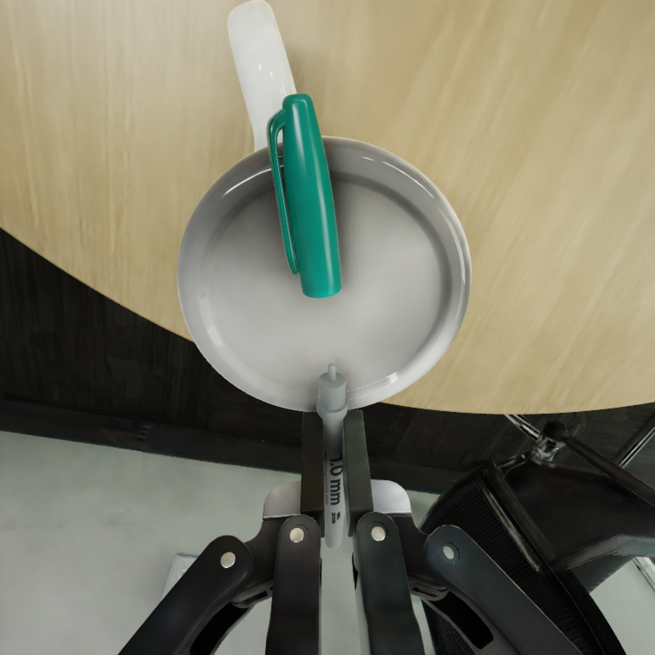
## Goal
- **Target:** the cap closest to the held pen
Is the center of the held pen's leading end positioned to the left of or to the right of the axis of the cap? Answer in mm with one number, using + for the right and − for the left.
-0.2
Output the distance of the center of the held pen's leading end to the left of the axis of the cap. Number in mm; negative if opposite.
+0.2
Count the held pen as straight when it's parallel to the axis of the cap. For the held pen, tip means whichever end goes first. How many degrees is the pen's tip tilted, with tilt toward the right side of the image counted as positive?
6°
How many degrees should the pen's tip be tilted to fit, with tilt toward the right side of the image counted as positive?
-6°
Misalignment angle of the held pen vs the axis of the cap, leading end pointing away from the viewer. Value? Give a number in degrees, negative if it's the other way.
0
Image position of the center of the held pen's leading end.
[331, 364]
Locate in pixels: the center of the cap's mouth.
[322, 289]
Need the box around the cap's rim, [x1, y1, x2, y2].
[304, 281, 339, 297]
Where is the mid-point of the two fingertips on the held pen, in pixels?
[331, 426]
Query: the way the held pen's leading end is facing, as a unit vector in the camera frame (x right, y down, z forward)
[-0.01, -0.87, -0.50]
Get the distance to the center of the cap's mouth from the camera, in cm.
11.9 cm
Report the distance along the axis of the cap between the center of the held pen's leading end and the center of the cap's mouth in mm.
28.2 mm
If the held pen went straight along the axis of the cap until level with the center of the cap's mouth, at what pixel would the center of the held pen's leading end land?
[321, 289]
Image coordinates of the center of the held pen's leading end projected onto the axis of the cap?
[332, 364]
